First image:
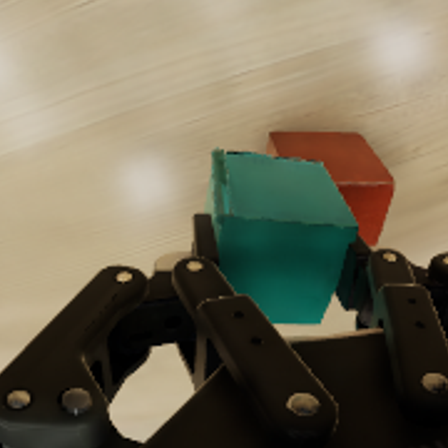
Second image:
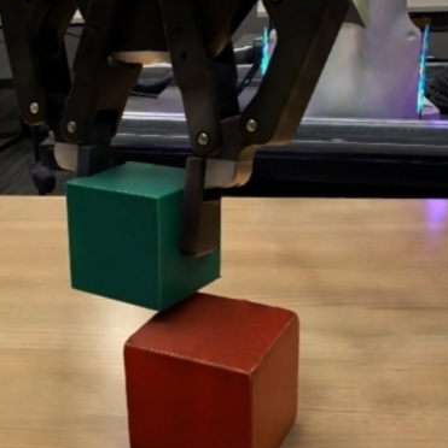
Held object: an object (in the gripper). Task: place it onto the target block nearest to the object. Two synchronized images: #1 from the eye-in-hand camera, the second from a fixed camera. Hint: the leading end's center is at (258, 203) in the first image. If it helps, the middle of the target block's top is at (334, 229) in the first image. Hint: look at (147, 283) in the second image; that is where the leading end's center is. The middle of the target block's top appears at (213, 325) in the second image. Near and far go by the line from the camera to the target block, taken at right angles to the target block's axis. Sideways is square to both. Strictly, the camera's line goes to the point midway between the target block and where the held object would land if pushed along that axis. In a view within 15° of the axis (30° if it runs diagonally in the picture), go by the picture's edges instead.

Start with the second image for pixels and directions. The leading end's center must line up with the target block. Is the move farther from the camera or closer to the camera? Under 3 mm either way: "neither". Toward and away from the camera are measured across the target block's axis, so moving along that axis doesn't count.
Closer
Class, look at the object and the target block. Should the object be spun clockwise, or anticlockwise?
anticlockwise
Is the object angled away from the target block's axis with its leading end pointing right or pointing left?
Left
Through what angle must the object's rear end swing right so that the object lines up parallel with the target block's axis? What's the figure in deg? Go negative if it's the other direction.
-1.8
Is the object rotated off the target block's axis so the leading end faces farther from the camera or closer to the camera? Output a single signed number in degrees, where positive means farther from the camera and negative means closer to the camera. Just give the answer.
-3.7
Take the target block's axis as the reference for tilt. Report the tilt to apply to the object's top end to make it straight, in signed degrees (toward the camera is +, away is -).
+3.7°
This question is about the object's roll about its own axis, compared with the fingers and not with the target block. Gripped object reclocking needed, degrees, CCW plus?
+6.1°
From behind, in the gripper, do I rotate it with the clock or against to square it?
against
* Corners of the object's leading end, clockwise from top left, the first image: (212, 146), (323, 159), (296, 251), (196, 244)
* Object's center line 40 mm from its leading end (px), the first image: (276, 265)
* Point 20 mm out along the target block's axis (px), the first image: (347, 259)
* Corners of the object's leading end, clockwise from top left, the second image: (69, 289), (135, 258), (222, 277), (161, 314)
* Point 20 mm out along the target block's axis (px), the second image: (213, 277)
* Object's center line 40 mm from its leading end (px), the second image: (146, 189)
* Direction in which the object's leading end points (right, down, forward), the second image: [0.01, 0.95, 0.31]
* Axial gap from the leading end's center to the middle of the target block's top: 3.1 mm
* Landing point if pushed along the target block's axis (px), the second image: (147, 290)
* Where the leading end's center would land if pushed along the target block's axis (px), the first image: (257, 199)
